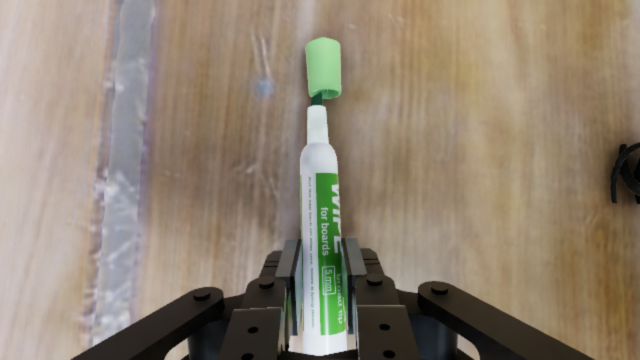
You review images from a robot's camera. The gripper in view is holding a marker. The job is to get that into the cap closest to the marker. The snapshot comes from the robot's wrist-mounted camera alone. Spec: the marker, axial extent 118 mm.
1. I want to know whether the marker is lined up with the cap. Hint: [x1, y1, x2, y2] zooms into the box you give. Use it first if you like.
[240, 40, 390, 190]
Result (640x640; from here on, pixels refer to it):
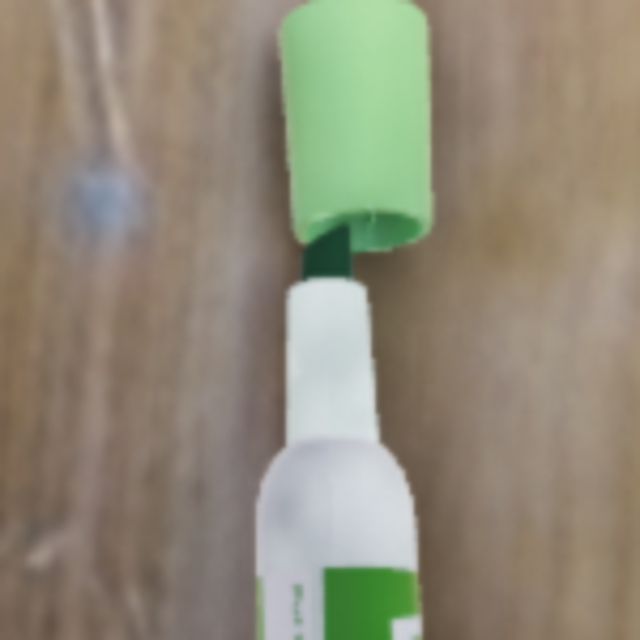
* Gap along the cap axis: 4.4 mm
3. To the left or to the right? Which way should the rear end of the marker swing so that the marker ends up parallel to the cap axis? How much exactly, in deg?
Right, 1°
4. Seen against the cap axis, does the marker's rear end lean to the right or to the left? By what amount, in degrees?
Left, 1°
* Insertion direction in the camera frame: [-0.05, -0.99, 0.10]
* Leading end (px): (333, 224)
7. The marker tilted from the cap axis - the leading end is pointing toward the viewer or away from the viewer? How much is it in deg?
0°
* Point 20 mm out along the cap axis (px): (372, 405)
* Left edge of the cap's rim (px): (303, 234)
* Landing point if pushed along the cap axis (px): (331, 183)
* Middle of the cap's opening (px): (363, 231)
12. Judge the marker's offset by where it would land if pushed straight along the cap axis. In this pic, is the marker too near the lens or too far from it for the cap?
Too near
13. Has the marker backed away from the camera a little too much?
No
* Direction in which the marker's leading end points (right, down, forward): [-0.03, -0.99, 0.10]
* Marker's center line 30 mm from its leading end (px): (343, 513)
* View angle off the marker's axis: 71°
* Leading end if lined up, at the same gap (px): (365, 269)
